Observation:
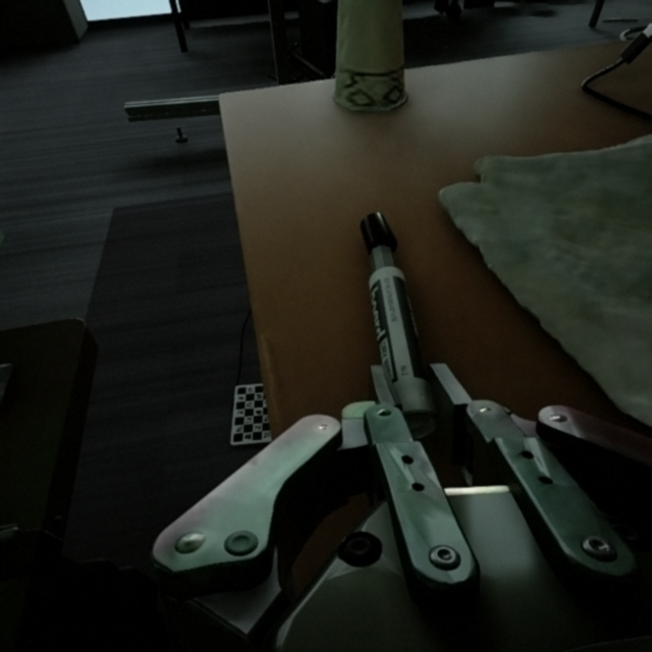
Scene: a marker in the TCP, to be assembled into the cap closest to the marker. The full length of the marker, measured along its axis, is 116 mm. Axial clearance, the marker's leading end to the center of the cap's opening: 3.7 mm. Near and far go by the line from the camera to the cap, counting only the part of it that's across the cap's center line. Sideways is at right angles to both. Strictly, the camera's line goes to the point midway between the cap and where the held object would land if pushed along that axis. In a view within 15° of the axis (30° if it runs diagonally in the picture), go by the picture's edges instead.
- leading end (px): [381, 255]
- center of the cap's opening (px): [382, 248]
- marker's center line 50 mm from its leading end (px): [392, 311]
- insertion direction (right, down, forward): [-0.17, -0.72, 0.67]
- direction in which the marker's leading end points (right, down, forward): [-0.01, -0.66, 0.75]
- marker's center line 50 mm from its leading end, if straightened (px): [407, 317]
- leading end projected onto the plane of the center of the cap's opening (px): [379, 251]

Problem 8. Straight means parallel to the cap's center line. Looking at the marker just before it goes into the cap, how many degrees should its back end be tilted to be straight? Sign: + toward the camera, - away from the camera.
-9°

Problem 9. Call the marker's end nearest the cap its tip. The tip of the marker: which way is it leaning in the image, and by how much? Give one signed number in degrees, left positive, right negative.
-6°

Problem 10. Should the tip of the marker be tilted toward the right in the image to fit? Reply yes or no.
no

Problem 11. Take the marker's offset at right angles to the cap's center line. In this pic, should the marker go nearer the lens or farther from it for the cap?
Nearer

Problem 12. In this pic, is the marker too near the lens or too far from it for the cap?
Too far
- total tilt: 11°
